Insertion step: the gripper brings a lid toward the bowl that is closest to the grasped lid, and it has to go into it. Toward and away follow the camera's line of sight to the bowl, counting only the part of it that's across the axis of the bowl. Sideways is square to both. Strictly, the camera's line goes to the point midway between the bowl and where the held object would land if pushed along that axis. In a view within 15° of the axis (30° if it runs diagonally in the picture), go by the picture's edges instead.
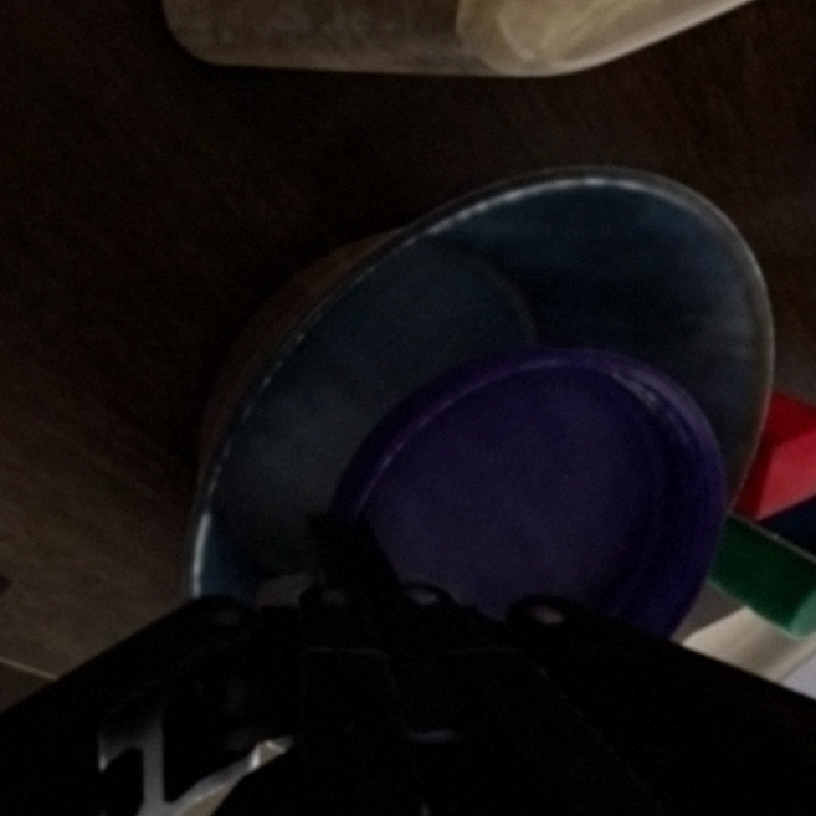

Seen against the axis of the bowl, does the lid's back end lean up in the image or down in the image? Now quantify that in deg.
0°
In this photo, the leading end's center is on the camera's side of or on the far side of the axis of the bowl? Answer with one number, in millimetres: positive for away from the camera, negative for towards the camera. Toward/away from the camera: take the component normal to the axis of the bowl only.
-13
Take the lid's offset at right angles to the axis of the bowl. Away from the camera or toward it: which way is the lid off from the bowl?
toward
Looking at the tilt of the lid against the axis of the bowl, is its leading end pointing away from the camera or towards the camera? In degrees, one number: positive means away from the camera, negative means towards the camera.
12
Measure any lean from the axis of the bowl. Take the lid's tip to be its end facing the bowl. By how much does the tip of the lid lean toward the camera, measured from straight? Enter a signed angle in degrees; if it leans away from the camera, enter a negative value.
-12°
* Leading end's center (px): (498, 533)
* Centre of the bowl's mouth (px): (498, 522)
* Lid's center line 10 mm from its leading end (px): (521, 551)
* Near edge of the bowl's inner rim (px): (285, 351)
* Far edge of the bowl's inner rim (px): (631, 629)
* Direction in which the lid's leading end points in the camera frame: [-0.19, -0.34, 0.92]
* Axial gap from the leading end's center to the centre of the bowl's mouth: 12 mm
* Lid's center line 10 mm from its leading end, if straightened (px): (526, 556)
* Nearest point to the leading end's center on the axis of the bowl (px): (529, 547)
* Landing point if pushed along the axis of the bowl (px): (467, 508)
